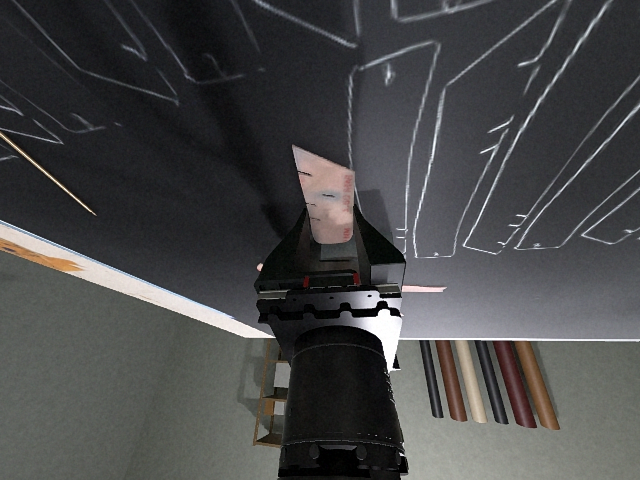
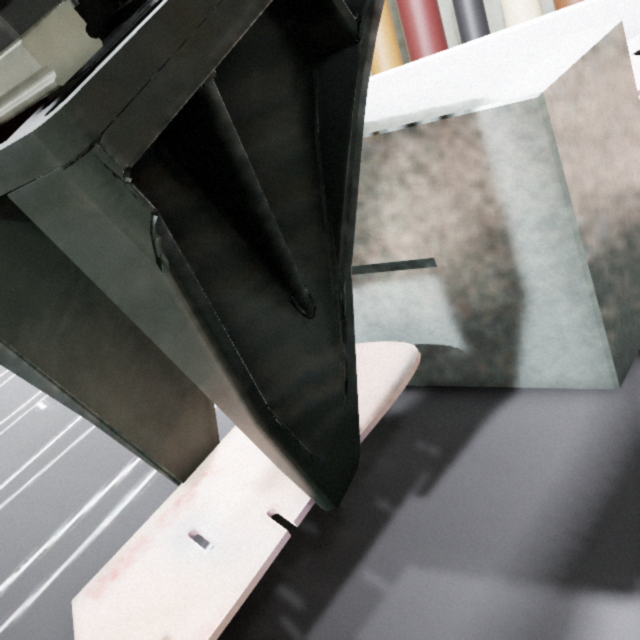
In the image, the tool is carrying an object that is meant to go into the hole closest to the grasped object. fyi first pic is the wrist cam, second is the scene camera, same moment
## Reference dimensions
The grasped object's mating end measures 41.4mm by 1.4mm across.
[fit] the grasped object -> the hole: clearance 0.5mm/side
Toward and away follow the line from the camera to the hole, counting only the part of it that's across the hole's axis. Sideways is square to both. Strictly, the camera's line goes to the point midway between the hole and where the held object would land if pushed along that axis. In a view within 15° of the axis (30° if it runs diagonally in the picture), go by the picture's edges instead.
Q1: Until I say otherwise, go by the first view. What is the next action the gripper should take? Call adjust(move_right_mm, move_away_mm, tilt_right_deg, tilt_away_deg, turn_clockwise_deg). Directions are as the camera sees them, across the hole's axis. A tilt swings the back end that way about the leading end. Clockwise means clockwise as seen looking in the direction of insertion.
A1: adjust(-0.2, -14.5, 0, -5, 4)

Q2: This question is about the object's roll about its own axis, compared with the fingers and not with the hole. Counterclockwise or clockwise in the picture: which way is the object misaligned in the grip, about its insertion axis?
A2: clockwise

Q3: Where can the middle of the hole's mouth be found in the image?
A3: (338, 260)

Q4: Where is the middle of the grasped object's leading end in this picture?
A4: (334, 242)

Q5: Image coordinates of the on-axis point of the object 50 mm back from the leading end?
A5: (327, 207)

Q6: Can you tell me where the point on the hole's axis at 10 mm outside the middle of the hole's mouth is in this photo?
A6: (337, 255)

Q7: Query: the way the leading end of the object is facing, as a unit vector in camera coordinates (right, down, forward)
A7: [0.18, 0.63, 0.76]

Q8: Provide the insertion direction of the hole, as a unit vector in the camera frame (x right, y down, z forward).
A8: [0.18, 0.57, 0.81]

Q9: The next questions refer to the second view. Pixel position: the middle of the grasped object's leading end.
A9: (365, 345)

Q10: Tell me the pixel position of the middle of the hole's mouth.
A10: (362, 269)

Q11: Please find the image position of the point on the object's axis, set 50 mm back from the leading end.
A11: (250, 494)

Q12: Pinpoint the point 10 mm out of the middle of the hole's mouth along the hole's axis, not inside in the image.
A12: (341, 288)

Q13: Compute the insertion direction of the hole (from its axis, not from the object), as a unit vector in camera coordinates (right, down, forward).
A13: [0.54, -0.51, 0.67]

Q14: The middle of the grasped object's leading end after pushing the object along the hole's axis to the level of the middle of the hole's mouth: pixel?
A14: (390, 318)

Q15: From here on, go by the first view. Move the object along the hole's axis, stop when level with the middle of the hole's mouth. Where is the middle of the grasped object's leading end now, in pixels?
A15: (336, 249)
